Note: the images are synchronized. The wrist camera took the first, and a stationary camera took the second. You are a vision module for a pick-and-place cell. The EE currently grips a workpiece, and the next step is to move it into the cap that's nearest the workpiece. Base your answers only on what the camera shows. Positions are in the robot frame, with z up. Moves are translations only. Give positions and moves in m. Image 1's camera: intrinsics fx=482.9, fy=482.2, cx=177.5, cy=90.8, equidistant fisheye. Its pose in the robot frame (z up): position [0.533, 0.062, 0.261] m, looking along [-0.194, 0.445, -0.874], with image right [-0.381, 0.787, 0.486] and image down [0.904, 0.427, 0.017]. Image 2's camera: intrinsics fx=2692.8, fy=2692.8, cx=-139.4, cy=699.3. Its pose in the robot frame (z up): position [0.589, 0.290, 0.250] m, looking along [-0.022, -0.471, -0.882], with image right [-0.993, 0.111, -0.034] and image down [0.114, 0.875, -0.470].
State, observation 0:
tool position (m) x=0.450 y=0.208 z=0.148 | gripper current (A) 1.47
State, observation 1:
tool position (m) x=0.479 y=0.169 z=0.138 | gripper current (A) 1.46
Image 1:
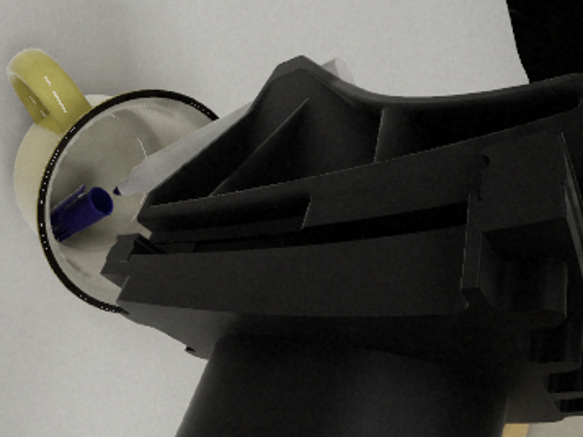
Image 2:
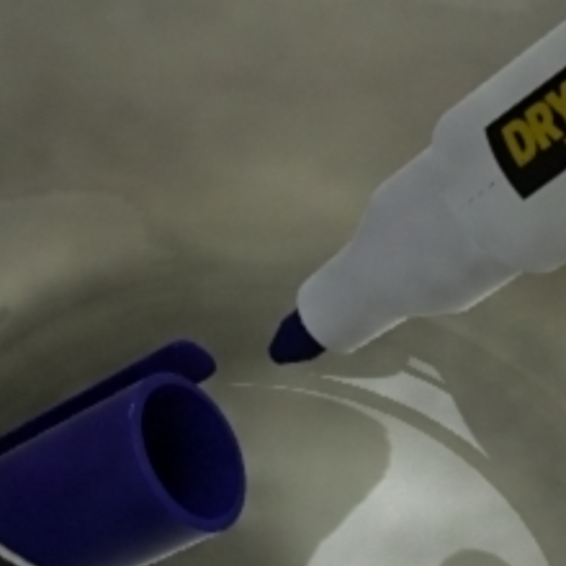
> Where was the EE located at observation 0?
x=0.450 y=0.208 z=0.148
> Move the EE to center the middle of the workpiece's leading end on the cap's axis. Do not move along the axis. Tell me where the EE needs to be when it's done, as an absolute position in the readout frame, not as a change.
x=0.477 y=0.172 z=0.135
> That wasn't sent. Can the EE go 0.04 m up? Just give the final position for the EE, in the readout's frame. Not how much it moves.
x=0.479 y=0.169 z=0.178
